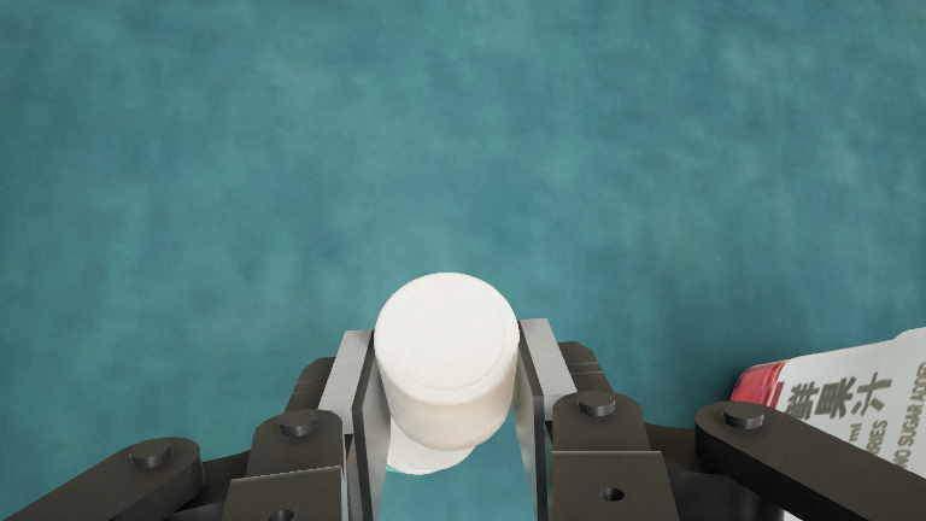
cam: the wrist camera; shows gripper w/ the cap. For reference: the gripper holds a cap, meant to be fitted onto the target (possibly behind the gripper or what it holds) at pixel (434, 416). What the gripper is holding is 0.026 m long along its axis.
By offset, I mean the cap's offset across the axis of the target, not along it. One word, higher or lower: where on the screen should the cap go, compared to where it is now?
lower
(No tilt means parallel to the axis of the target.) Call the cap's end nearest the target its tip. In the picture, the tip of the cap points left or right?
right
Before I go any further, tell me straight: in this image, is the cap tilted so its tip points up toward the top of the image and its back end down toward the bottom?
No
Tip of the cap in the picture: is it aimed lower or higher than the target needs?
lower
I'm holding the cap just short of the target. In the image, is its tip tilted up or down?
Down
